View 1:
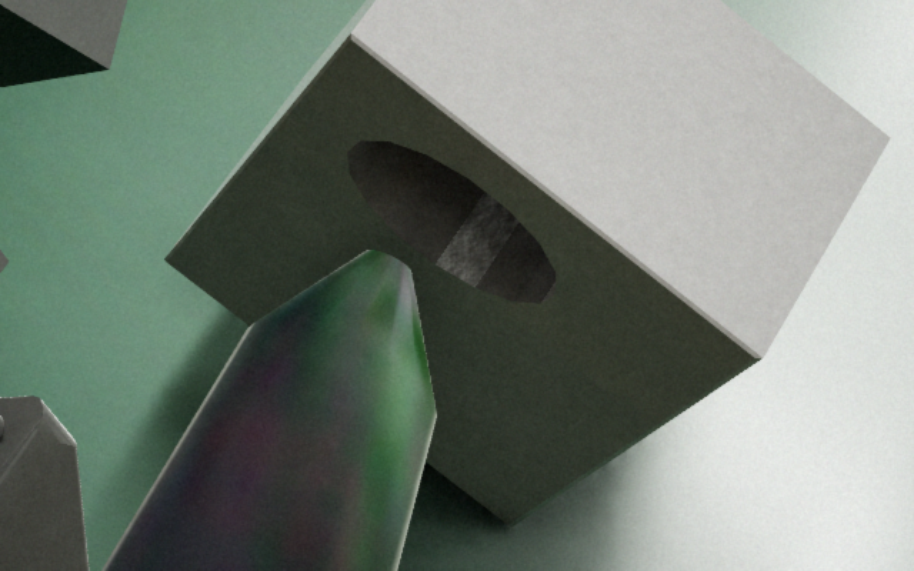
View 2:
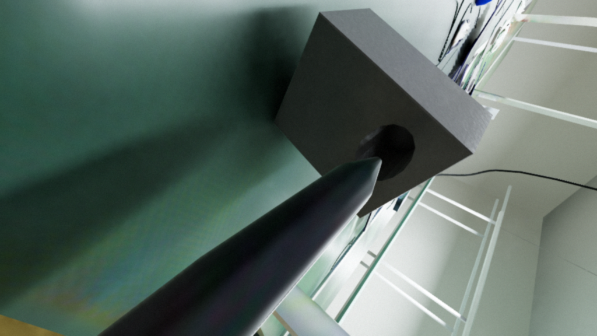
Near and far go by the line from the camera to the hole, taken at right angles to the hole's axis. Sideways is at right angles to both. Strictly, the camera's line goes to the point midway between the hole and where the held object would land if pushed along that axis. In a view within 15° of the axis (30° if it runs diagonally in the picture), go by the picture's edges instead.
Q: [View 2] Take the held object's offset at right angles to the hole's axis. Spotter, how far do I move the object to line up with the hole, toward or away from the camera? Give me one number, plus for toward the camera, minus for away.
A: -4.5 mm
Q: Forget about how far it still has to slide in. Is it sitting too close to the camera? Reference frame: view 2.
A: Yes
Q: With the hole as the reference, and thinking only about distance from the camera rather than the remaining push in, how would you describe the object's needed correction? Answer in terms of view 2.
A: Further from the camera
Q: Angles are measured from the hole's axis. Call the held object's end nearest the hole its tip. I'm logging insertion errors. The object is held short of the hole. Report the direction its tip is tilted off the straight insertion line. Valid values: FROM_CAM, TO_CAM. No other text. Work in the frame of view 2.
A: TO_CAM
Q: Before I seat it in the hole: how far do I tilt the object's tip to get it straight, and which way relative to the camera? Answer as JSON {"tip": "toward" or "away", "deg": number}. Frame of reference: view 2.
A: {"tip": "away", "deg": 11}
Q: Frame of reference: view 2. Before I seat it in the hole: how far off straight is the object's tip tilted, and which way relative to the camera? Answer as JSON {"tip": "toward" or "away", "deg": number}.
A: {"tip": "toward", "deg": 11}
